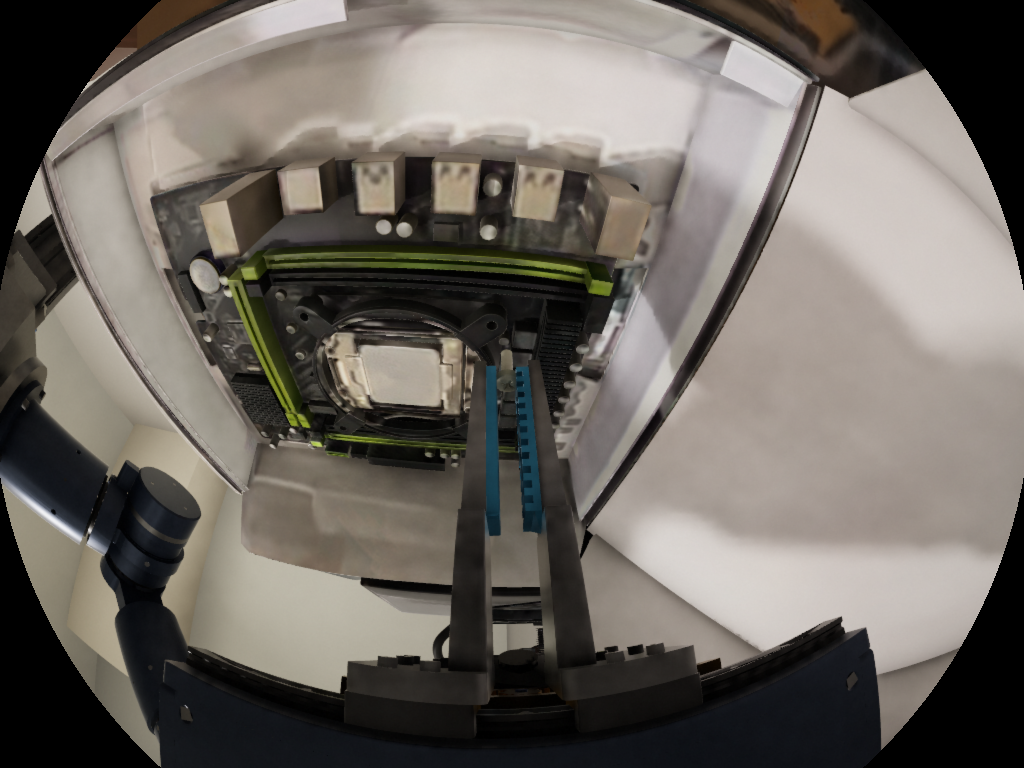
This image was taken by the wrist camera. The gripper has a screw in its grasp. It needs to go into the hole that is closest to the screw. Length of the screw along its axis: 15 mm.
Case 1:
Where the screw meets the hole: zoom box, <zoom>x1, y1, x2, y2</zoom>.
<zoom>450, 310, 560, 420</zoom>
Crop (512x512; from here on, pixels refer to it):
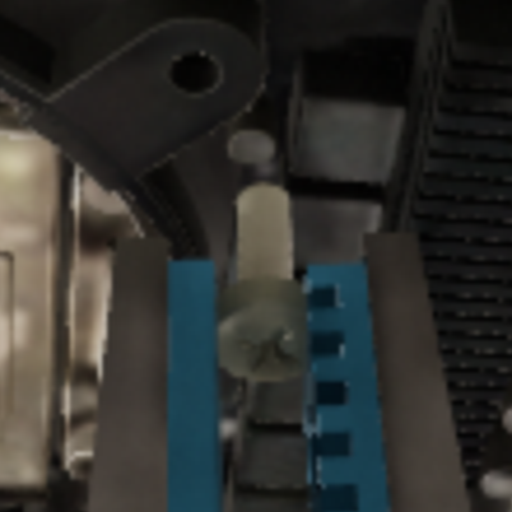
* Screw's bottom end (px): (263, 199)
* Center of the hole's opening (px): (194, 74)
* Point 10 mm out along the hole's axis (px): (192, 152)
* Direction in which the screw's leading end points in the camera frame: [-0.03, -0.74, 0.68]
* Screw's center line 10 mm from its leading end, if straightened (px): (265, 295)
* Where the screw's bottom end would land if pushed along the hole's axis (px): (260, 53)
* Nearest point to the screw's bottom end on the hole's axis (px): (190, 220)
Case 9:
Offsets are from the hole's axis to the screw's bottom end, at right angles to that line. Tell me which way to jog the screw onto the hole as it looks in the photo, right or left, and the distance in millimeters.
Left, 5.4 millimeters
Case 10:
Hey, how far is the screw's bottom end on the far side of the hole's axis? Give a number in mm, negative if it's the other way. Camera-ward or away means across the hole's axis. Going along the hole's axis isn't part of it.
-2.2
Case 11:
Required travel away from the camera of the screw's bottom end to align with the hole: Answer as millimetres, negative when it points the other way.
2.2
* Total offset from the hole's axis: 5.9 mm
